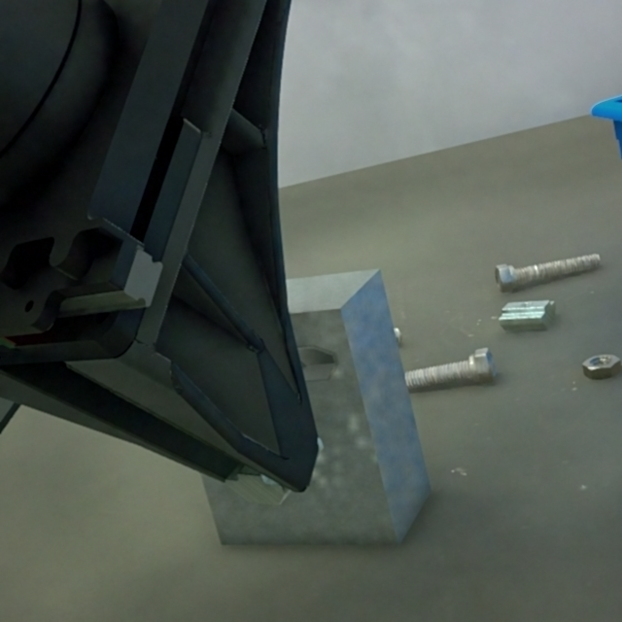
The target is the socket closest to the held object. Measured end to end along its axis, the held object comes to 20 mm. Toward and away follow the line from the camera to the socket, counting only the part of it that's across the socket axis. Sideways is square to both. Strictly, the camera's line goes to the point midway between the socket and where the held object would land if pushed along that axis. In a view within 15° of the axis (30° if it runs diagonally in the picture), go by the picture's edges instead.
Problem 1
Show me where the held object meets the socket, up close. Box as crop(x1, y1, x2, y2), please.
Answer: crop(230, 270, 470, 510)
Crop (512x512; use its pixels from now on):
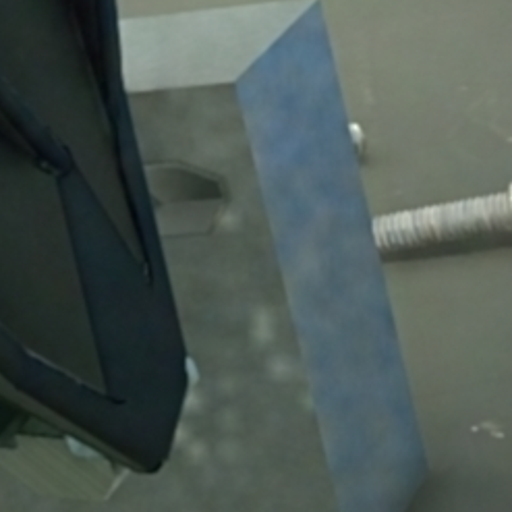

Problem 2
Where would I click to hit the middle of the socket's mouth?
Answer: (159, 200)

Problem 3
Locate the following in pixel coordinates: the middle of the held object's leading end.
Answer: (138, 367)

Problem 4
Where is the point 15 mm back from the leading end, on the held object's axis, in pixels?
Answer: (73, 443)

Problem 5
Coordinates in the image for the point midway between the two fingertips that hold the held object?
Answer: (110, 339)

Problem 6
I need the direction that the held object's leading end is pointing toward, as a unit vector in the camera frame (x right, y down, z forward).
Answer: [0.51, -0.53, 0.68]

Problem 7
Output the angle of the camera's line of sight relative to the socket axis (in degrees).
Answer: 34°

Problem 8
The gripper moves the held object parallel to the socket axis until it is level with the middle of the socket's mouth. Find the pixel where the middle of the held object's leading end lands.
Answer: (241, 247)

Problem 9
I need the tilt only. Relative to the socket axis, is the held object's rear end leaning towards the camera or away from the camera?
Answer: Away

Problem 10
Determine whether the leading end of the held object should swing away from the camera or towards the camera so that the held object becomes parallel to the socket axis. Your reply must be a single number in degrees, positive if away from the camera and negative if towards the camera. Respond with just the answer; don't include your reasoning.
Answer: 16
